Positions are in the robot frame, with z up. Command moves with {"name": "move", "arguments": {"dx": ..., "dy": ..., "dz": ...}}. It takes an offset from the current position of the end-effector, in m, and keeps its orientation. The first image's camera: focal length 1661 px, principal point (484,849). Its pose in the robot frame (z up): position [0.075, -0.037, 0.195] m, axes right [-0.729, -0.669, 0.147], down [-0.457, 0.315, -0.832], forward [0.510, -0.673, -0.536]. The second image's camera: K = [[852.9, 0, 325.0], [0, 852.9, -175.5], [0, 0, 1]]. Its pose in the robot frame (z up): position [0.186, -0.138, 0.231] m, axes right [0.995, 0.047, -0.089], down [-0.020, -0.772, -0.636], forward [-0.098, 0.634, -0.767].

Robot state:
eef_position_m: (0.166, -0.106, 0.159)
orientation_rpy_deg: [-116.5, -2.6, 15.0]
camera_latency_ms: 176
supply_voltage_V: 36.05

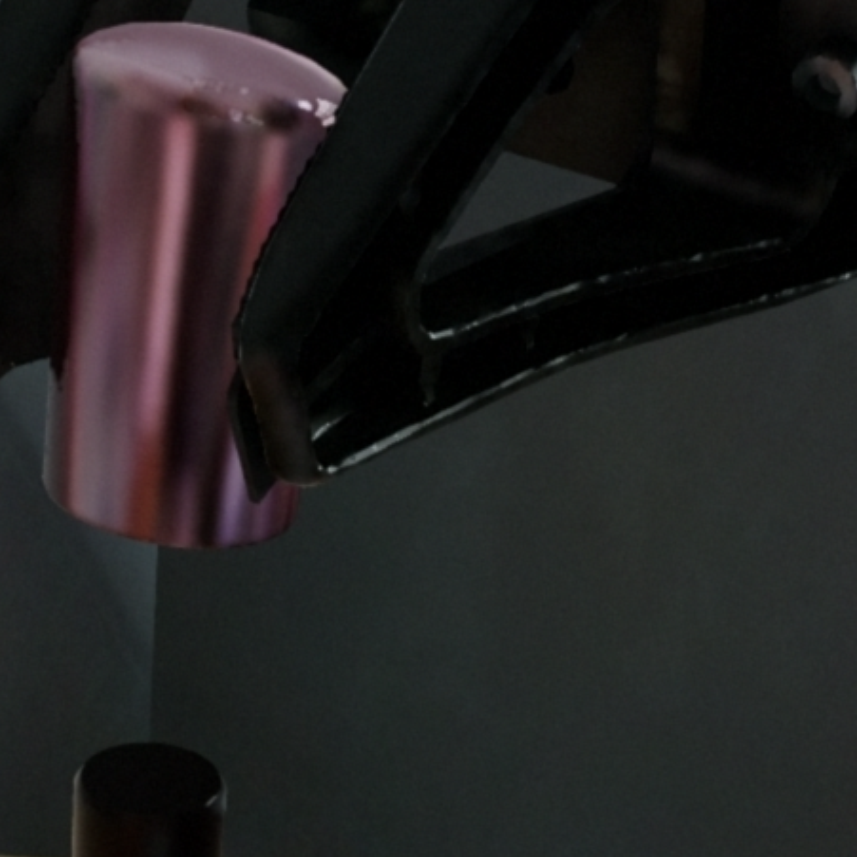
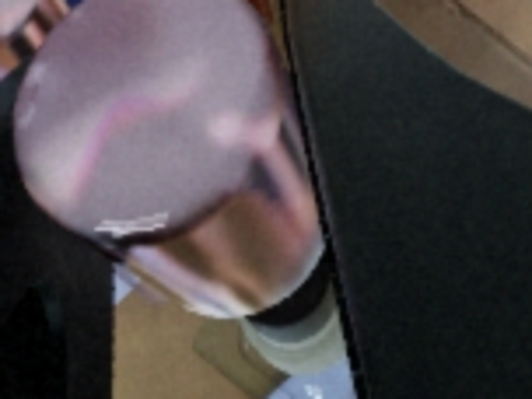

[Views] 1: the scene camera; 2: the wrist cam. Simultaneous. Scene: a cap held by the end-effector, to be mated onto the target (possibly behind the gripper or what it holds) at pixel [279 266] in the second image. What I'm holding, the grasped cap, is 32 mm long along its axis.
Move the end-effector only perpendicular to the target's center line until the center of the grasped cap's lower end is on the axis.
{"name": "move", "arguments": {"dx": 0.001, "dy": 0.000, "dz": 0.000}}
